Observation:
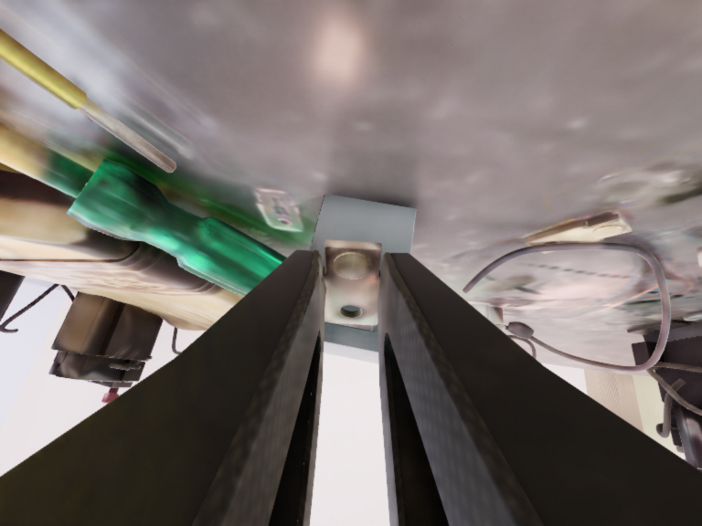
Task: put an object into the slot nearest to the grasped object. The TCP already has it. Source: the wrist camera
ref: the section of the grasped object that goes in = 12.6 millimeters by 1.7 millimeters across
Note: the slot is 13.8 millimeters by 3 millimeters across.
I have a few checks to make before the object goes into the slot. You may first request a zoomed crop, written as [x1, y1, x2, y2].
[280, 210, 460, 390]
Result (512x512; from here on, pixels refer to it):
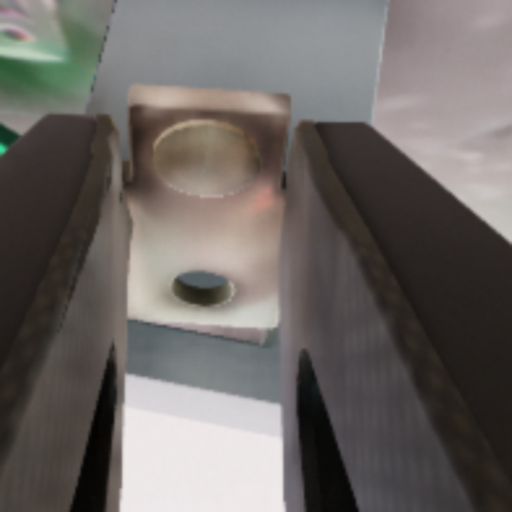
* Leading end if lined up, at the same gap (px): [195, 292]
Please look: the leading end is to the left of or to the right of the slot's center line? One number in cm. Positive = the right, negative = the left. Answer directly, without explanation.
0.0
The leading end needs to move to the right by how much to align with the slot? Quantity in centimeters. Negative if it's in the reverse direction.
0.0
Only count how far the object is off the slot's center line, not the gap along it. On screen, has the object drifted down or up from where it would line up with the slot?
Down
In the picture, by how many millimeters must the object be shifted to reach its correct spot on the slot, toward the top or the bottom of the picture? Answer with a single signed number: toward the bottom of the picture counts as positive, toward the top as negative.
-2 mm
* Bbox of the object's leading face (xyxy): [124, 302, 276, 330]
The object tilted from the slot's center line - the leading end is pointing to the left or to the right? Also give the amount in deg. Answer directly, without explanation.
Left, 1°
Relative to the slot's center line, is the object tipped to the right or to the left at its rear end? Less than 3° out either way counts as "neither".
neither
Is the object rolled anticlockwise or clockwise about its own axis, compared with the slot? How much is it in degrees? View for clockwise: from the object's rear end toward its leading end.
Anticlockwise, 7°
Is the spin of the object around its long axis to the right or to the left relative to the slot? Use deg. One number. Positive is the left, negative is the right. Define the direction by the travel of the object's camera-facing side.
-7
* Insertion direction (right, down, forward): [-0.01, 0.38, 0.93]
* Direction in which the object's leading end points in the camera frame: [-0.02, 0.67, 0.75]
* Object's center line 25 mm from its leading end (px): [209, 105]
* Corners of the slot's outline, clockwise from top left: [127, 287], [270, 314], [265, 345], [120, 317]
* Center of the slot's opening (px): [195, 315]
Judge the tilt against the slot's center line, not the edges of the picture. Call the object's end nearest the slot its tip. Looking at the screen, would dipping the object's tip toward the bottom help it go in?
No
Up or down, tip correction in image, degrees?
Up 19°
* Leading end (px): [200, 316]
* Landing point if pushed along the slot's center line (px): [200, 337]
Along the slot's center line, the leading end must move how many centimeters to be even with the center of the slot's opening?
Can't tell exactly when looking along the axis: about 0.8 to 1.9 cm. A side view would help.
